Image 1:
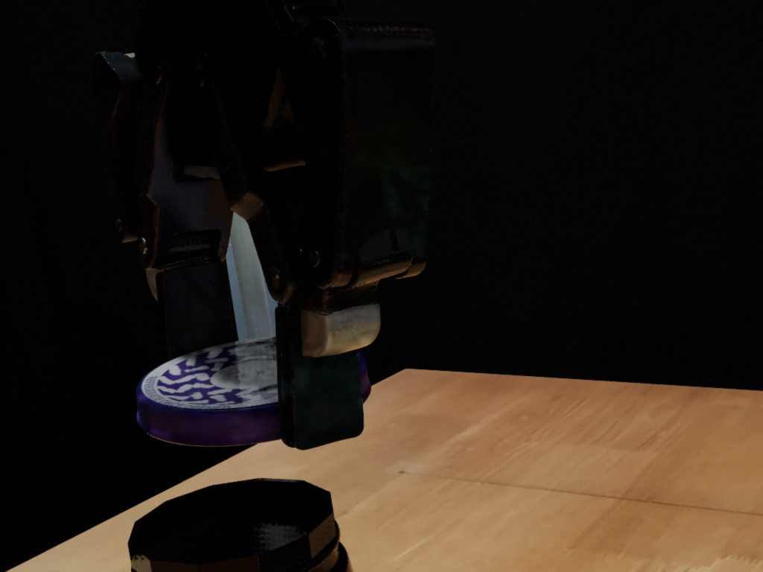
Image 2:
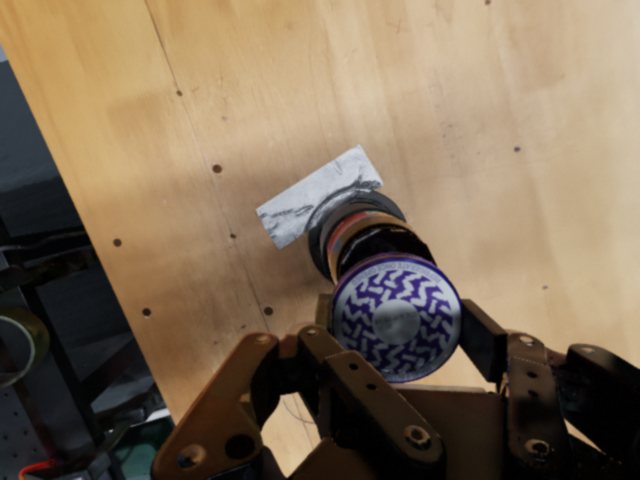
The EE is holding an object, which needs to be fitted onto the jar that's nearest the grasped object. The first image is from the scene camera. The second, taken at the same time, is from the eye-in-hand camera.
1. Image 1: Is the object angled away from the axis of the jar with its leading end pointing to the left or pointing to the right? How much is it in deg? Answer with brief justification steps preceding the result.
Leading end at (255, 400)
10 mm back along its center line: (251, 368)
If it were straight, that would be at (250, 367)
The difference has a component of 0.5 px to the right
At about 3.52 px/mm, that's 0.5 / 3.52 = 0.1 mm
Its back end leans asin(0.1 / 10) = 1° that way, so its leading end points to the left
Answer: 1 degree left
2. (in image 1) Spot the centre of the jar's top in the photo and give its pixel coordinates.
(232, 516)
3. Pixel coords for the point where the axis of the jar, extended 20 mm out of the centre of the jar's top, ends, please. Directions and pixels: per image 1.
(222, 452)
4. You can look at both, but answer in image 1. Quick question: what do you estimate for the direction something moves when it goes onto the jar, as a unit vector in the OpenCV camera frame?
[0.12, 0.98, 0.18]
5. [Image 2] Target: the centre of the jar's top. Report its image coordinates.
(389, 277)
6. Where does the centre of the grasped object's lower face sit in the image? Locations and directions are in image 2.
(392, 315)
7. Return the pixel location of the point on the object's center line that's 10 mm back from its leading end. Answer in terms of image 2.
(396, 323)
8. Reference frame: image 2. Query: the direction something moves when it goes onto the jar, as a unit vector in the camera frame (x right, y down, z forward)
[-0.01, -0.17, 0.98]
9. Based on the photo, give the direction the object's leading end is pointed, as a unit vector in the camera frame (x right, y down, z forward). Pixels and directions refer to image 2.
[0.05, -0.16, 0.99]
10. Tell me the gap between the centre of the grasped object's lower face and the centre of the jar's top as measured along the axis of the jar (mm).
33.8
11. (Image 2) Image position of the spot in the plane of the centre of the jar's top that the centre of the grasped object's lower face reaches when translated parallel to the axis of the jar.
(379, 293)
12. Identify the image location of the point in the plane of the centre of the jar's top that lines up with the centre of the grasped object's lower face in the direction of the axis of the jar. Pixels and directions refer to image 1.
(271, 510)
